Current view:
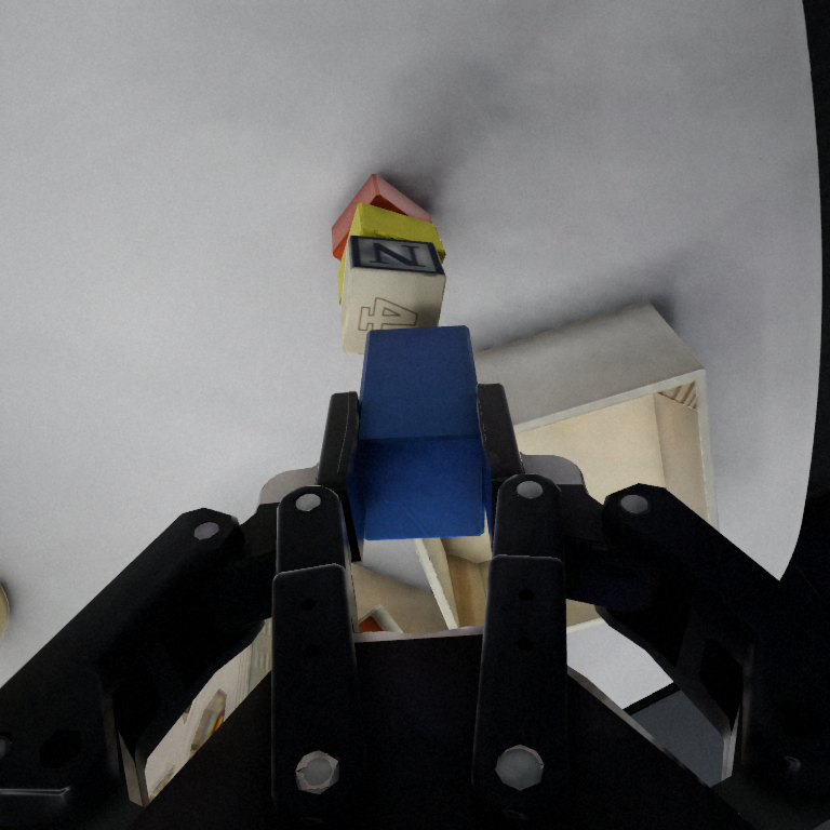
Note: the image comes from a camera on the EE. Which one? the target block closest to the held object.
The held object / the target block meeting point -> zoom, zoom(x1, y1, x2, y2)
zoom(240, 250, 600, 610)
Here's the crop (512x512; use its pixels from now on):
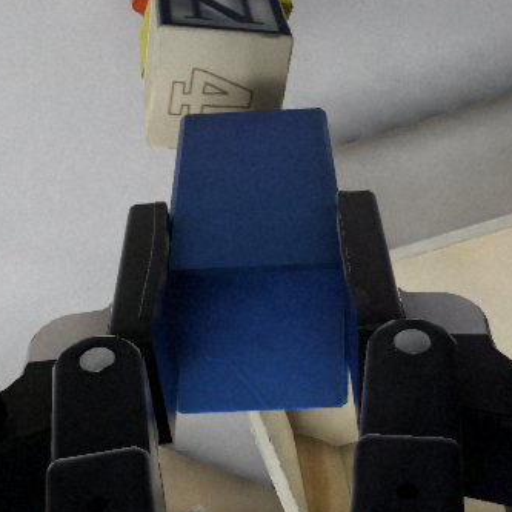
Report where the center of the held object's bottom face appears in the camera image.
[255, 173]
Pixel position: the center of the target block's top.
[218, 94]
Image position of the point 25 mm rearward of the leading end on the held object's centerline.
[256, 236]
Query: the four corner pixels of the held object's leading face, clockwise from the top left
[178, 113], [325, 105], [327, 230], [190, 236]
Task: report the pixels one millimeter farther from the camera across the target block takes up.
4.1
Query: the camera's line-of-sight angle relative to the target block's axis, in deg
26
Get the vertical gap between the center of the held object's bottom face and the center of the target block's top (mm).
22.1
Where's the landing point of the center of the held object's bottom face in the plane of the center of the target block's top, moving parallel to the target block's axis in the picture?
[244, 124]
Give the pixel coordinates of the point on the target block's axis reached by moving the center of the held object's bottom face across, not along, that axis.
[227, 142]
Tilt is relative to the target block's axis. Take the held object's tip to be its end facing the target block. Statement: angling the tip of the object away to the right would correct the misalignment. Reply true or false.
false
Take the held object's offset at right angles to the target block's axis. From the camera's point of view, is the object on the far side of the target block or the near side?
The far side
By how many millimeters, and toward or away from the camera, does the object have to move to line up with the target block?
8.6 mm toward the camera.
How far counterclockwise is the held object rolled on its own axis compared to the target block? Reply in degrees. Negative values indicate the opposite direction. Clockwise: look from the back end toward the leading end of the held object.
11
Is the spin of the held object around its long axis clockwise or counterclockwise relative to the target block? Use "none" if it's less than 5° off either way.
counterclockwise
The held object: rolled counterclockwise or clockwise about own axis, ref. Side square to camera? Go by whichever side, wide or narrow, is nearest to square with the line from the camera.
counterclockwise
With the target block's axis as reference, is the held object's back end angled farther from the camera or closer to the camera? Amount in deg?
3° closer
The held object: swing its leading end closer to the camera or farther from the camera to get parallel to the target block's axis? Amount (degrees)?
3° closer
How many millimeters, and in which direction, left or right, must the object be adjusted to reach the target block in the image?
4.3 mm, left
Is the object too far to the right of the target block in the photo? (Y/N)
Y
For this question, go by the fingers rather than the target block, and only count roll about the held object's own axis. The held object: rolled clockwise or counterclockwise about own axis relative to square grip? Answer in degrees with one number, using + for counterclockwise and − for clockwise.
-1
